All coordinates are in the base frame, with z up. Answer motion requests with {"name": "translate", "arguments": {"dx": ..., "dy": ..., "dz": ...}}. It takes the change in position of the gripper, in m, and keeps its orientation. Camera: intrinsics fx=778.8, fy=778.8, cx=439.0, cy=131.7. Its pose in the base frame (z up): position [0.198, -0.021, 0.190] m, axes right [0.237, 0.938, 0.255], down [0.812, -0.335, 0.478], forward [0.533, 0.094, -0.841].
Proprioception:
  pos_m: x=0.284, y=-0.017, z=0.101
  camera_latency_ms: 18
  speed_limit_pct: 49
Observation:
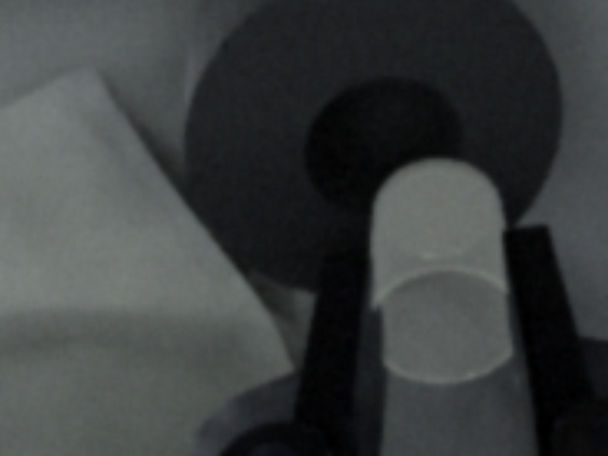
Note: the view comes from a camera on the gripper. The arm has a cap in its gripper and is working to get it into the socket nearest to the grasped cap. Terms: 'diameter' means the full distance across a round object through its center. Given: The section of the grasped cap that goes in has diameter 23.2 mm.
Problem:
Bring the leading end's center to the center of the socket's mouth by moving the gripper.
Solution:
{"name": "translate", "arguments": {"dx": -0.012, "dy": -0.005, "dz": -0.005}}
